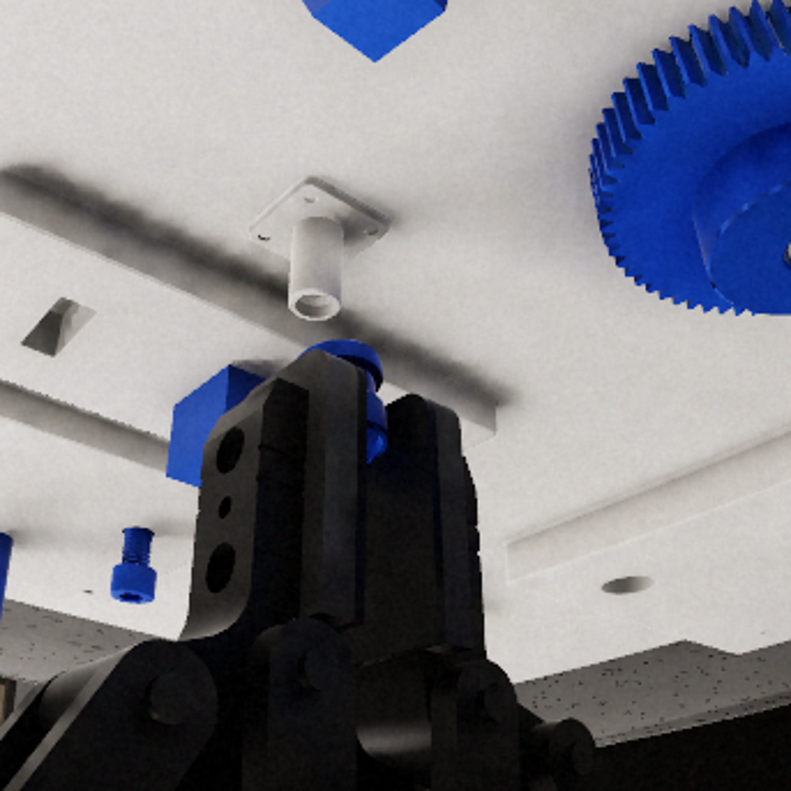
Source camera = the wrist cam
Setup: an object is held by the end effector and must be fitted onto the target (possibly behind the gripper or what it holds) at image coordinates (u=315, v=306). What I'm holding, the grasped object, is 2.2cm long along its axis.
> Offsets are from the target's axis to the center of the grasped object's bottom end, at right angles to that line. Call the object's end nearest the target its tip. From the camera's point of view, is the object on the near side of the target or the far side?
The far side.

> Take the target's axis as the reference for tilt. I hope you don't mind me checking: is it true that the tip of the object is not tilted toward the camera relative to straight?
Yes

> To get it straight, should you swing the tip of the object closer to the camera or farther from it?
closer

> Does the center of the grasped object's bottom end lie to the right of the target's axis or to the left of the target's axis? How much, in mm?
Right, 3.6 mm

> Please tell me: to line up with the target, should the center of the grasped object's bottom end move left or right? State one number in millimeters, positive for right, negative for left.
-3.6

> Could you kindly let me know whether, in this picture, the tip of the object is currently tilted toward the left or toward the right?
The tip is tilted toward the left.

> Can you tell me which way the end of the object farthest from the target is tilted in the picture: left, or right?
Right
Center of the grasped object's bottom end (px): [336, 366]
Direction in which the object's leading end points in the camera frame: [-0.08, -0.82, 0.57]
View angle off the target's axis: 54°
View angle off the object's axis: 51°
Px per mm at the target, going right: 6.4
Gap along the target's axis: 10.1 mm
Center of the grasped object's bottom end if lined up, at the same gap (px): [313, 360]
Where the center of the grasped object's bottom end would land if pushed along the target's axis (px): [337, 312]
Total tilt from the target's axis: 9°
